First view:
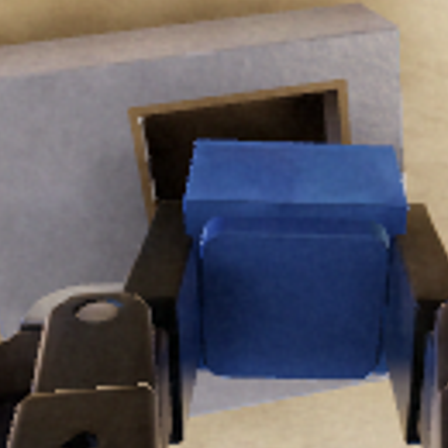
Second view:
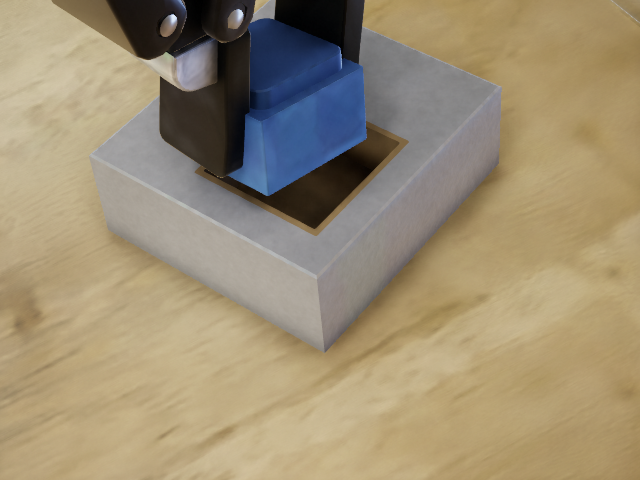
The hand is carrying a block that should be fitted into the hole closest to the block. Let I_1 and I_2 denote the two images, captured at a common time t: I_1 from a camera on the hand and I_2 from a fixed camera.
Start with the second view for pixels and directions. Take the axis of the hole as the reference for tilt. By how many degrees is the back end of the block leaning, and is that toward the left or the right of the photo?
2°, toward the right.

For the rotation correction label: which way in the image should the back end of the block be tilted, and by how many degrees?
Left, 2°

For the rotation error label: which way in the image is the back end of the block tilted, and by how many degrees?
Right, 2°

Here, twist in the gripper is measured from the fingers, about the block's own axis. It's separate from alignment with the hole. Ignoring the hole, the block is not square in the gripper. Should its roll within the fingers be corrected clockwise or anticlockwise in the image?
Anticlockwise

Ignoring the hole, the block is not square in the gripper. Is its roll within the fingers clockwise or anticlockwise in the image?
Clockwise

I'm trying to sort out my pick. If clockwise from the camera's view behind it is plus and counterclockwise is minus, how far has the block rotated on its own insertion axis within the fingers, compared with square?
2°

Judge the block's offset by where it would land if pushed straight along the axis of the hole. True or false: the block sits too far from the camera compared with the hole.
False

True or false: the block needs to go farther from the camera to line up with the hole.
True

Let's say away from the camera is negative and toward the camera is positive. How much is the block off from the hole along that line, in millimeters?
+1 mm

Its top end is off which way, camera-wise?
Away from the camera.

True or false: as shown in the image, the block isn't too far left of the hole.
False

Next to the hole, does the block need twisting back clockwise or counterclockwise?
counterclockwise

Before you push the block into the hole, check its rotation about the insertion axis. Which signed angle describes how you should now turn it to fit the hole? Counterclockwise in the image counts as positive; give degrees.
+7°

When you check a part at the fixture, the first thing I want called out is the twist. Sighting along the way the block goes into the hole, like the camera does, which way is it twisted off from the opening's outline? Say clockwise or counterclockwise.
clockwise
